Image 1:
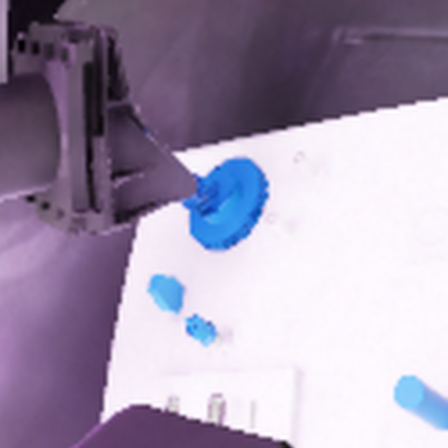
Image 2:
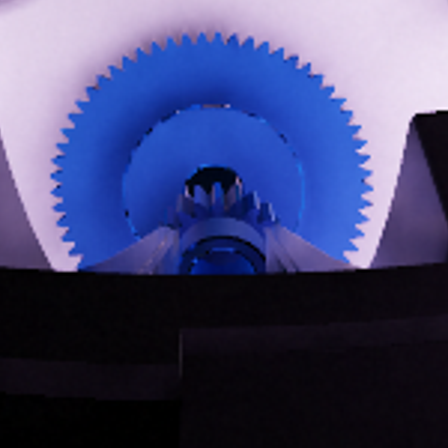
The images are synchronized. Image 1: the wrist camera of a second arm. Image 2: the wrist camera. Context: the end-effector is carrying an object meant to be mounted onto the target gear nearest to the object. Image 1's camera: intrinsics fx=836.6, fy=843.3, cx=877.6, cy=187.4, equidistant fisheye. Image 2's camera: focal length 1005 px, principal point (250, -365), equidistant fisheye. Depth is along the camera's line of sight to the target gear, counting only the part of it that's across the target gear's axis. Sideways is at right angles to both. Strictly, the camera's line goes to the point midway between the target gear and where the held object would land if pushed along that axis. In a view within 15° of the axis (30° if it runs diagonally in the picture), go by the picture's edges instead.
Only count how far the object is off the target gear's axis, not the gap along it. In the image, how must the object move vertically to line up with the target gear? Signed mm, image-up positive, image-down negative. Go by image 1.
+7.6 mm

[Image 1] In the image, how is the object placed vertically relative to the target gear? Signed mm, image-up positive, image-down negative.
-7.6 mm

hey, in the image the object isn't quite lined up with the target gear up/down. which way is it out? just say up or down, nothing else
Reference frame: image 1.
down
